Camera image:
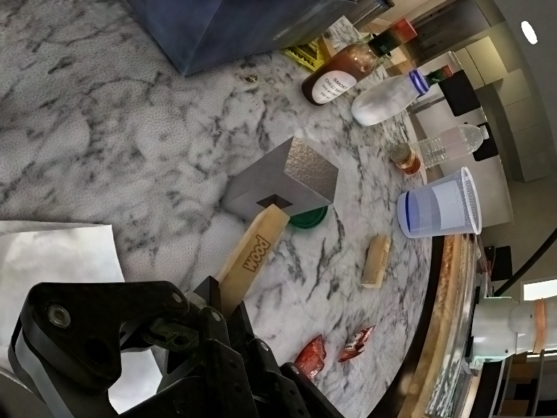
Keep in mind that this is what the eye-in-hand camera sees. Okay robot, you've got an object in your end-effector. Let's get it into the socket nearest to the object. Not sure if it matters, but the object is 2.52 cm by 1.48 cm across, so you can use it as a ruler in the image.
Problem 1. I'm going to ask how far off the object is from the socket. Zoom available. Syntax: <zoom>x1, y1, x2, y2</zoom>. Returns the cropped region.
<zoom>160, 150, 380, 370</zoom>
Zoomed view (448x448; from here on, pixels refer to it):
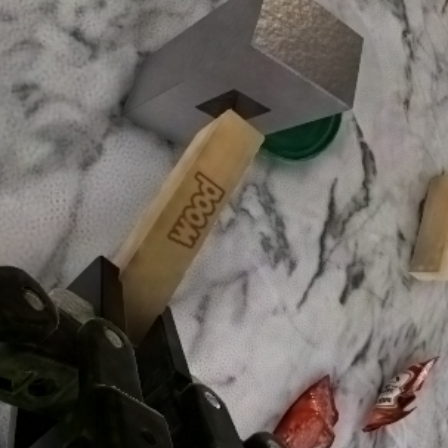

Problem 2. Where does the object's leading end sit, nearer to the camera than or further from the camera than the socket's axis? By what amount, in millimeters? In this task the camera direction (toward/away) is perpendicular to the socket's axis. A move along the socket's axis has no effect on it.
15 mm nearer

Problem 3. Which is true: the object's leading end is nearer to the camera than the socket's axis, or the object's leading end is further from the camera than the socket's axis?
nearer

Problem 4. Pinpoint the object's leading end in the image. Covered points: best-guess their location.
[230, 134]

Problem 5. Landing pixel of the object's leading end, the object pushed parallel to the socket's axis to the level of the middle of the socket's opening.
[242, 92]

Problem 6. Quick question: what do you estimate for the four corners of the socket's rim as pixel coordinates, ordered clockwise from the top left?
[194, 106], [234, 88], [272, 110], [229, 125]

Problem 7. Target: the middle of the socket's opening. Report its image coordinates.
[231, 108]

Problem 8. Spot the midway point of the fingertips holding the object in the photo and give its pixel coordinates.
[112, 304]

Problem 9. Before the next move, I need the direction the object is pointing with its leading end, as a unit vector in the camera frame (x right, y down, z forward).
[0.45, -0.72, 0.53]

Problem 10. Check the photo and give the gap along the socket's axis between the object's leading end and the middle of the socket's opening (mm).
16

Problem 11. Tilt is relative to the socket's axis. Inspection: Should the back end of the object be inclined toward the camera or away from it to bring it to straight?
The back end should be inclined 9° away from the camera.

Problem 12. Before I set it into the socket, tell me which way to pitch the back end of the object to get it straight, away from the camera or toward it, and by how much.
Away from the camera by 9°

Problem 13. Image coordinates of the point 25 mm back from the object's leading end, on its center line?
[192, 193]

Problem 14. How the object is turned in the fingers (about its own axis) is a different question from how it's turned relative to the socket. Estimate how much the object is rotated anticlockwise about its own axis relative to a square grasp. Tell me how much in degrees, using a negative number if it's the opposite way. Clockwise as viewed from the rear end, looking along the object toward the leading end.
10

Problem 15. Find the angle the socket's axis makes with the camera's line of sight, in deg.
65

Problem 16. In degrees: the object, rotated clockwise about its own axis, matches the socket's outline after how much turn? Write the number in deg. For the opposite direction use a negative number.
9

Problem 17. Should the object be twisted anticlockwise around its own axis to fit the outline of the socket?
no
